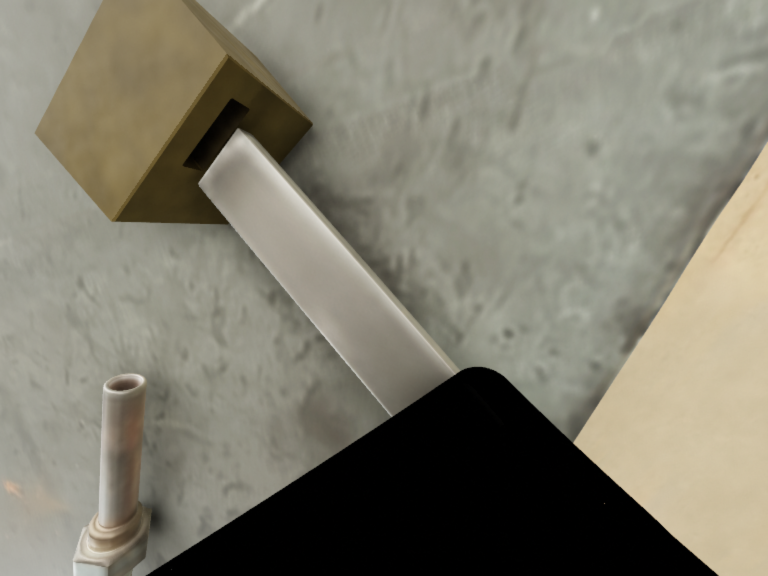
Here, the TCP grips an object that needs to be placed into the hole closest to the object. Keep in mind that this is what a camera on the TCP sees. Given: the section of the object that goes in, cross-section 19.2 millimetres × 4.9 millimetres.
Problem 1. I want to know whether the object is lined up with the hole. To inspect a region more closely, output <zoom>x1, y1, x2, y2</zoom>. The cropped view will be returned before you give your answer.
<zoom>120, 30, 470, 380</zoom>
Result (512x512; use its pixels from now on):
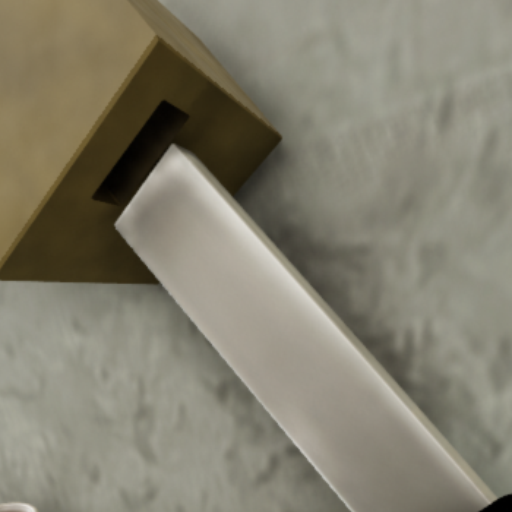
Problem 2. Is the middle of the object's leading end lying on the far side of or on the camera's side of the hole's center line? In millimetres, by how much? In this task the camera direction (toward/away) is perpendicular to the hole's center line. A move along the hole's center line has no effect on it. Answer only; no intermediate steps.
Far side, 5 mm
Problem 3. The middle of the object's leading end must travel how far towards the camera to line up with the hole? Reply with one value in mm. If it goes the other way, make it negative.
5
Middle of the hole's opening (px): x=140, y=157
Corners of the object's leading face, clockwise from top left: x=171, y=139, x=191, y=150, x=133, y=229, x=111, y=224
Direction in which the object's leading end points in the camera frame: [-0.66, -0.75, 0.05]
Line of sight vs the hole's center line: 53°
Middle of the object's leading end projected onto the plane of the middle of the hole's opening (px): x=144, y=179
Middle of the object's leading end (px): x=151, y=187
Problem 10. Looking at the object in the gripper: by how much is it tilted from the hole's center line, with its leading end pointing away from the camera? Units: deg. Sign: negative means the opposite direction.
4
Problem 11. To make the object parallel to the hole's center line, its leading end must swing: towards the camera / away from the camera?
Towards
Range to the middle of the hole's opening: 9.0 cm
